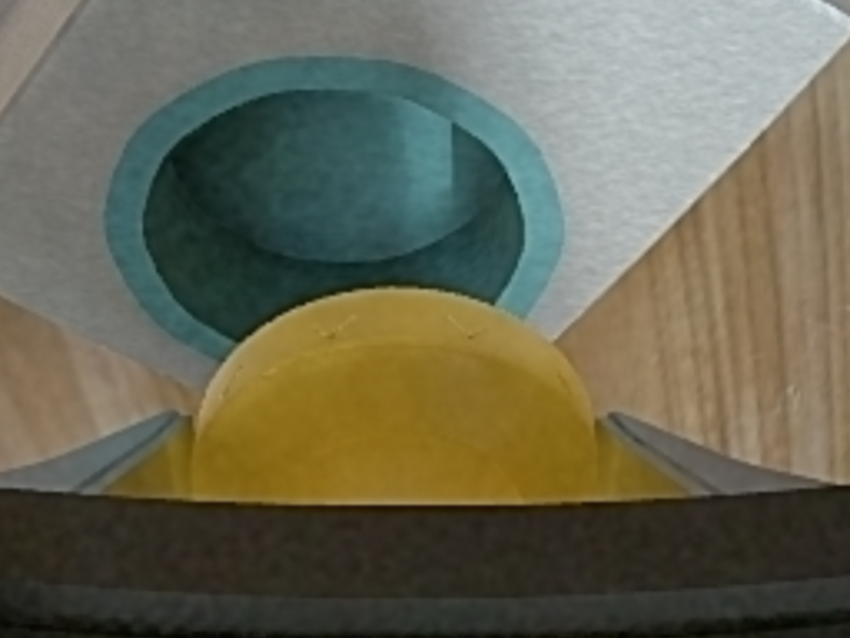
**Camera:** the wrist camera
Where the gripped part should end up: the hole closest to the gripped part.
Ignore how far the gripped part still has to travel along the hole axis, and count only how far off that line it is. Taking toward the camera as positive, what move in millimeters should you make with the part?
7.3 mm

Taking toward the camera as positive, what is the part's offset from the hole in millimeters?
-7.3 mm

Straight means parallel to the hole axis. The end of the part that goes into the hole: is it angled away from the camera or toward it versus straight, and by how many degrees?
Away from the camera, 13°

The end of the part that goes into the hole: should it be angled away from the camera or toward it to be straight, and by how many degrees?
Toward the camera, 13°
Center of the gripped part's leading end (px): (396, 450)
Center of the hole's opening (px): (333, 237)
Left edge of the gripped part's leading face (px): (196, 443)
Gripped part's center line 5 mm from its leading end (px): (396, 479)
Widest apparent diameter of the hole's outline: 383 px
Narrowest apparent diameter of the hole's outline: 274 px
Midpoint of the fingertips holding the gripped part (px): (382, 449)
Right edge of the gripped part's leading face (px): (595, 449)
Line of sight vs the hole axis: 42 degrees
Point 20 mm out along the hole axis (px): (327, 366)
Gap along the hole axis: 25.2 mm
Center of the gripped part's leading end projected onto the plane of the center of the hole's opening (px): (396, 285)
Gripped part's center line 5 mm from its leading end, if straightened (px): (395, 487)
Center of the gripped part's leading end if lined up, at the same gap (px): (325, 402)
